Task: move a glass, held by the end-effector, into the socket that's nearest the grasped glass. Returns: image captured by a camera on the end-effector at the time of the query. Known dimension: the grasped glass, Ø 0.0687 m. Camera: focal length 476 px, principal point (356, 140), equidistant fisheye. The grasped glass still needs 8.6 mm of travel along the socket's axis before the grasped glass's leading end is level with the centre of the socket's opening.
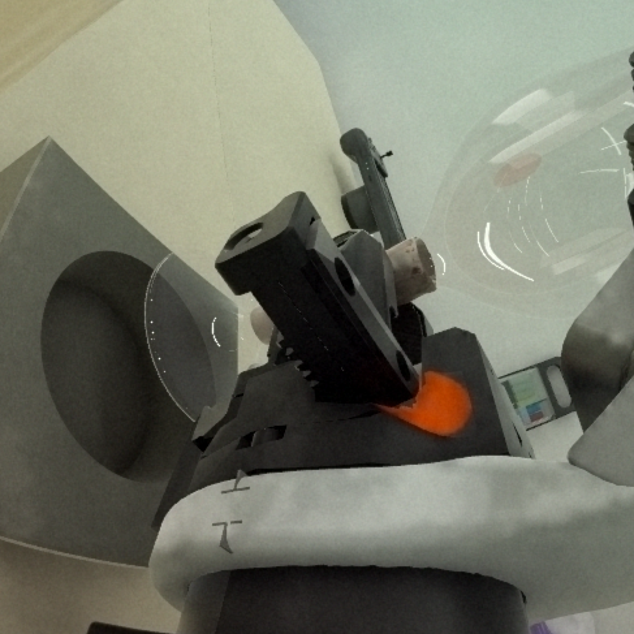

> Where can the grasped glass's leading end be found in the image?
(216, 341)
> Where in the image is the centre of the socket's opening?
(140, 364)
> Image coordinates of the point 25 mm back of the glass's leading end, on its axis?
(275, 321)
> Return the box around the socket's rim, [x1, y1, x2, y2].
[40, 251, 215, 483]
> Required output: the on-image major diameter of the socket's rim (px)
241
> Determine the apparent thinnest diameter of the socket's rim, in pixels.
161
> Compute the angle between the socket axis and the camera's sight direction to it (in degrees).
47
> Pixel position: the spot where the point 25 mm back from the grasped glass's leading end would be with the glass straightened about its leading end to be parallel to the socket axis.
(277, 322)
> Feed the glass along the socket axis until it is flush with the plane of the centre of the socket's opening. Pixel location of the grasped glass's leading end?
(198, 347)
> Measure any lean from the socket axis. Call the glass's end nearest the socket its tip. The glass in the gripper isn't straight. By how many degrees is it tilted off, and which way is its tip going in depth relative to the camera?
2°, tip away from the camera
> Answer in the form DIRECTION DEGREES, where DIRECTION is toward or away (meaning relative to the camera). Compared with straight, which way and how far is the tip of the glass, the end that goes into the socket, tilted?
away 2
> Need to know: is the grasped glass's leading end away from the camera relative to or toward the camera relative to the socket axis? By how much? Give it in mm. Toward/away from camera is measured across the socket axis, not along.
31.5 mm away
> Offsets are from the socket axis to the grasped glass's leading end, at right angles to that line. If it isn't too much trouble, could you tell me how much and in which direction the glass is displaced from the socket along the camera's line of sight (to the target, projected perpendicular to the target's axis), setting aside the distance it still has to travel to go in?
31.5 mm away from the camera
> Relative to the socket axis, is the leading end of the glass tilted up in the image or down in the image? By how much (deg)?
1° down
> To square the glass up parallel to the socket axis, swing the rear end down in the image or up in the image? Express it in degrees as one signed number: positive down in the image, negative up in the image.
1
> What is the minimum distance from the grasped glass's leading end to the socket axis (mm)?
31.6
